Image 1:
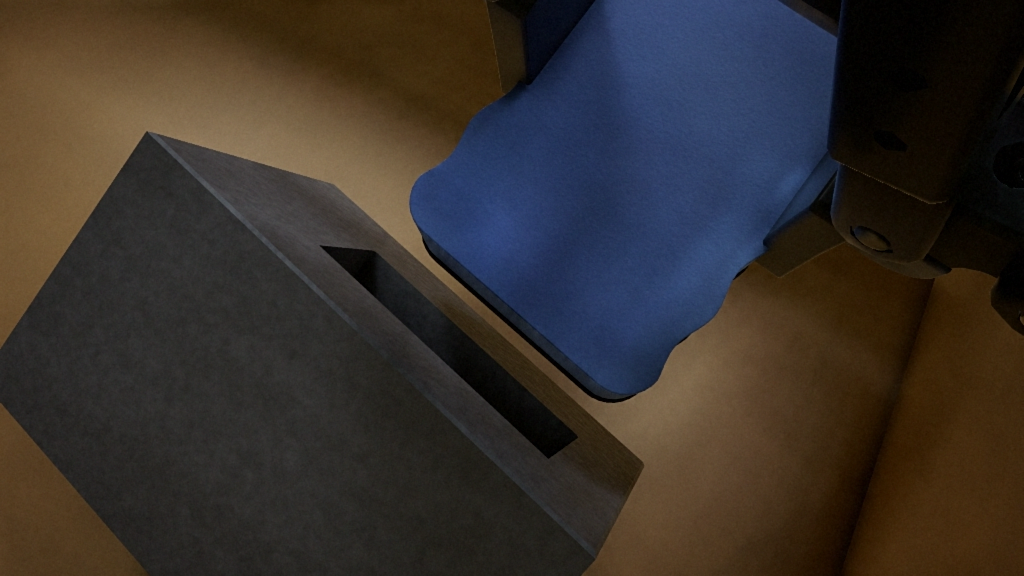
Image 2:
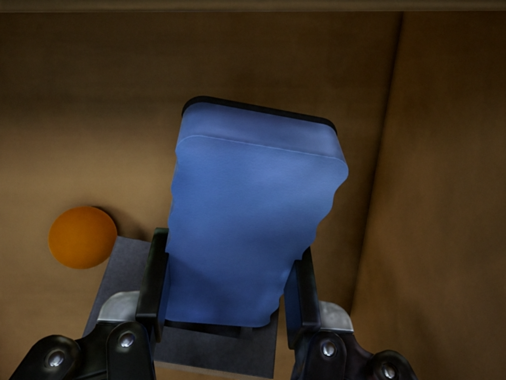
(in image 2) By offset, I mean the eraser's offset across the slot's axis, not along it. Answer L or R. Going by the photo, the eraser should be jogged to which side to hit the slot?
L
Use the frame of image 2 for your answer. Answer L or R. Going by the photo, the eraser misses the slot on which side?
R
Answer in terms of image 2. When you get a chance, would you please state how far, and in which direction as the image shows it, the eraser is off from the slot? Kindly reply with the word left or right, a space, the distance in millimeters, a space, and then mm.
right 4.7 mm
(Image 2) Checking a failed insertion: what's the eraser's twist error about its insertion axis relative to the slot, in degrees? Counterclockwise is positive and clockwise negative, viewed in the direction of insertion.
5°
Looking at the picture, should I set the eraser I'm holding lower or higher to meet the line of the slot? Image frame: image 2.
lower
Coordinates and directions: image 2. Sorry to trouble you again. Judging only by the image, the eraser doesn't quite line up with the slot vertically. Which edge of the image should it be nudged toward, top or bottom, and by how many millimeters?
Bottom, 0.9 mm
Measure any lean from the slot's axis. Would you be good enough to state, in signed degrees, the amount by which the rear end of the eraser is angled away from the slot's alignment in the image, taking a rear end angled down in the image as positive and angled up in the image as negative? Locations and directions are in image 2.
-17°
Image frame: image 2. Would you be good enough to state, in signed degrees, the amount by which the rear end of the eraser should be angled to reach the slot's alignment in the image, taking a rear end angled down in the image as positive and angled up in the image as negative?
+17°
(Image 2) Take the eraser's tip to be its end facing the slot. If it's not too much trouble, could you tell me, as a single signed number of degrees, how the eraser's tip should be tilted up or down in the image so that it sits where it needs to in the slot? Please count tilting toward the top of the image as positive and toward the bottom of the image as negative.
+17°
